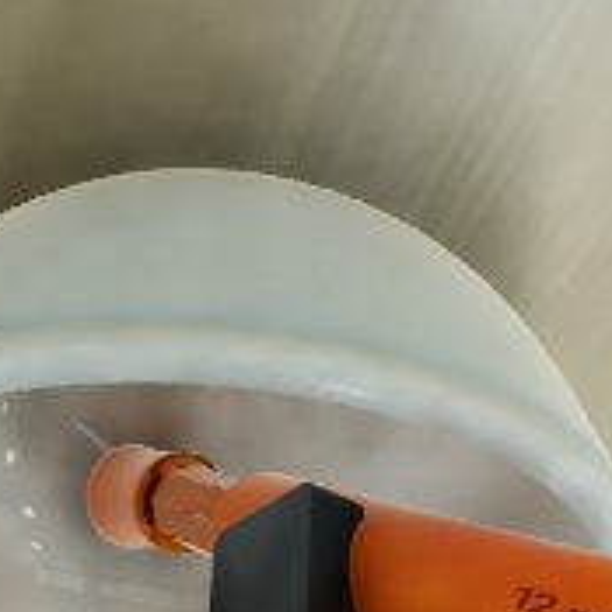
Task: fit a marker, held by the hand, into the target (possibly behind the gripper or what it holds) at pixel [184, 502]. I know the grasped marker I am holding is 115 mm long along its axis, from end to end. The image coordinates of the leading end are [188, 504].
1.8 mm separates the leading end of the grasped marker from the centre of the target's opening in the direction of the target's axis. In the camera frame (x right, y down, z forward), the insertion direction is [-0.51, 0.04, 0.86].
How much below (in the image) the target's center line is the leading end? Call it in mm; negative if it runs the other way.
0.2
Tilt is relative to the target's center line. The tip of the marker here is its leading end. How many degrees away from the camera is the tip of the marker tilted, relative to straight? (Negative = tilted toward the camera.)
-3°
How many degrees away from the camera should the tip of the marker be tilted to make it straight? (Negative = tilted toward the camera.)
3°
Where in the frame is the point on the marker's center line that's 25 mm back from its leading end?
[258, 530]
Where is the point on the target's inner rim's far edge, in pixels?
[224, 508]
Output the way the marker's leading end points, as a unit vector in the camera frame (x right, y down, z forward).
[-0.54, -0.07, 0.84]
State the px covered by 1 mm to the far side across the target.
5.4
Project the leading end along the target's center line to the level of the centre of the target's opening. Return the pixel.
[184, 504]
